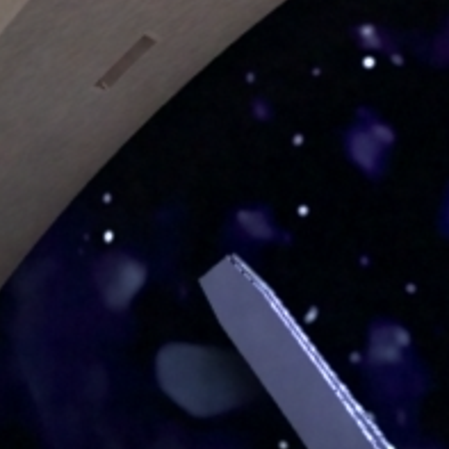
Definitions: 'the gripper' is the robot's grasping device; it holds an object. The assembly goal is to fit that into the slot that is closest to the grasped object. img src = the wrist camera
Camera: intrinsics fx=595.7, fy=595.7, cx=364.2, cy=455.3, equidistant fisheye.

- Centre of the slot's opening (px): x=125, y=62
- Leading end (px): x=216, y=266
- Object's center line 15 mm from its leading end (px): x=284, y=359
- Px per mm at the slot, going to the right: 7.7
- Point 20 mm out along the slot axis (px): x=209, y=167
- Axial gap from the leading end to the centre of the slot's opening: 30.0 mm
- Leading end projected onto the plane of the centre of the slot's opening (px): x=92, y=107
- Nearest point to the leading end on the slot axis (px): x=257, y=227

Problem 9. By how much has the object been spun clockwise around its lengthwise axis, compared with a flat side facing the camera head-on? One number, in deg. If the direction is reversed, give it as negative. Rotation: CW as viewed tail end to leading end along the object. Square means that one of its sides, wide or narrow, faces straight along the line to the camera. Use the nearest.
-30

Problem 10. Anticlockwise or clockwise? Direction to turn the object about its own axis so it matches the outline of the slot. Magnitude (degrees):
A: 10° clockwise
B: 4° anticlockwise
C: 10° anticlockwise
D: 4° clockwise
A

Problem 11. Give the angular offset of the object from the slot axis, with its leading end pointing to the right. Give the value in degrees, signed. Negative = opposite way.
2

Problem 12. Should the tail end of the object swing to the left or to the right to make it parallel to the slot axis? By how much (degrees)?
Right, 2°

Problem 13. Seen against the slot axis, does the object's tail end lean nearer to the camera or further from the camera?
Further

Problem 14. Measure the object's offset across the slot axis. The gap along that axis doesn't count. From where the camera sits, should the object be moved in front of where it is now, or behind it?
in front

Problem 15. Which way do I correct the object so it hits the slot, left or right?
right
